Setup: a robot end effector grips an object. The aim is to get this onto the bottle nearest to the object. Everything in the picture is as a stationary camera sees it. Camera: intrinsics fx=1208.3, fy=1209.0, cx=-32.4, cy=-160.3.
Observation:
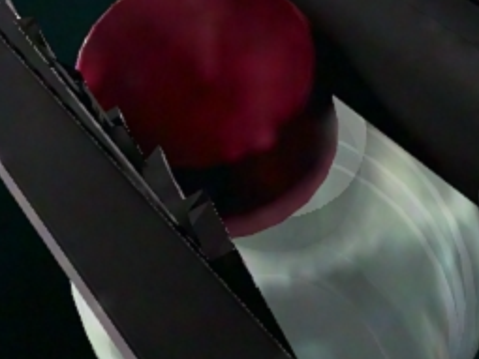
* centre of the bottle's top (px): (267, 124)
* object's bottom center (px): (219, 135)
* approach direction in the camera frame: [0.21, 0.59, 0.78]
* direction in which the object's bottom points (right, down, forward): [0.33, 0.70, 0.64]
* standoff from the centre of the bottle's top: 9.8 mm
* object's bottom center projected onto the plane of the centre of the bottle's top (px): (222, 170)
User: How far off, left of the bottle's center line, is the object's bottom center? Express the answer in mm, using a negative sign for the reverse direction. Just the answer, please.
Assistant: 5.4
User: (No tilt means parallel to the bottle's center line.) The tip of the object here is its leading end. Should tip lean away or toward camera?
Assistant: away
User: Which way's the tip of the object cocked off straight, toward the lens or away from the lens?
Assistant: Toward
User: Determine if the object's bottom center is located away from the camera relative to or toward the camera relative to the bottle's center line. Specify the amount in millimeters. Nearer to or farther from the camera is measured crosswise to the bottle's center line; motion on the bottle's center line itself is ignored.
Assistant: toward, 5.4 mm
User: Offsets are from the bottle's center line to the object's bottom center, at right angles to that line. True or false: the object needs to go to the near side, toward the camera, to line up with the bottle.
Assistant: False
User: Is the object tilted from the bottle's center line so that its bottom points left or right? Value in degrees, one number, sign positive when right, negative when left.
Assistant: 8
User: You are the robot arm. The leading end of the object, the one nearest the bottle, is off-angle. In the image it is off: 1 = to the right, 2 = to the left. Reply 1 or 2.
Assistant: 1
